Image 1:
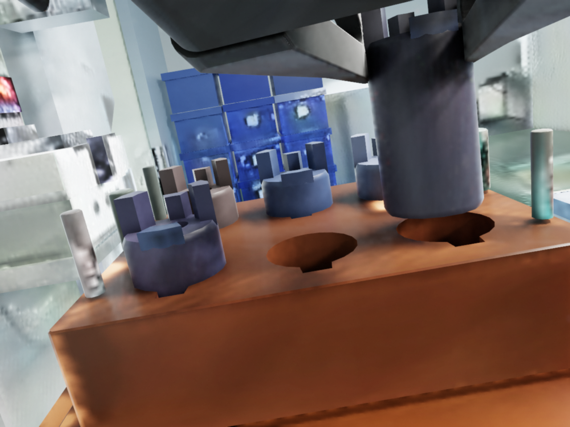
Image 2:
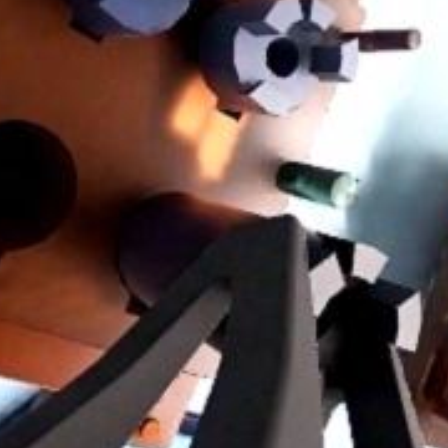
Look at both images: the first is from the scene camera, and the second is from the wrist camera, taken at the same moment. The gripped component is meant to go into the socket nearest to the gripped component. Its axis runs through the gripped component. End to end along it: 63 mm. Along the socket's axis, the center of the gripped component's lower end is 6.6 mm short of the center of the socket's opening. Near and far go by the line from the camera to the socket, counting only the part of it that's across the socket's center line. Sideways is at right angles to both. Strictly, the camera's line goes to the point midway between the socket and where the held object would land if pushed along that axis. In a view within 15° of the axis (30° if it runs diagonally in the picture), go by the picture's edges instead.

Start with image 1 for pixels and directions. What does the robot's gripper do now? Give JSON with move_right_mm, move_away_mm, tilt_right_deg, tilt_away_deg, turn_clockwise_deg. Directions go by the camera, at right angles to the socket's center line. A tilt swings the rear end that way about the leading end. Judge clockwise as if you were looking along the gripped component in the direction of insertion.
{"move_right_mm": 3.9, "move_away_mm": -1.3, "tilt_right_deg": 1, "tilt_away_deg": -2, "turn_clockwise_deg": 0}
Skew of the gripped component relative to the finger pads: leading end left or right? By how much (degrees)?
0.5° right
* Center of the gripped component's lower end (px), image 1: [432, 206]
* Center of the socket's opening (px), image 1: [447, 226]
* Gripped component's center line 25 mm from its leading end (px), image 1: [424, 126]
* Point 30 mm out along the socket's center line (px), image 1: [440, 131]
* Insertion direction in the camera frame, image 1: [0.17, 0.95, 0.26]
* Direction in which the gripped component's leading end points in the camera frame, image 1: [0.18, 0.96, 0.22]
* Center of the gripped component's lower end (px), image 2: [172, 249]
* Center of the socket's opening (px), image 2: [166, 256]
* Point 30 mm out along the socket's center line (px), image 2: [229, 293]
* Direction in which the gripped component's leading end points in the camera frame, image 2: [-0.50, -0.08, 0.86]
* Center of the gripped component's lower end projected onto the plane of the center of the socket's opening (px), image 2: [160, 242]
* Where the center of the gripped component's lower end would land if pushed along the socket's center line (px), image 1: [434, 226]
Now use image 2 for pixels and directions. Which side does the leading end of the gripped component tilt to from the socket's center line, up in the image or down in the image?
Down
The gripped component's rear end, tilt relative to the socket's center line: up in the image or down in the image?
Up
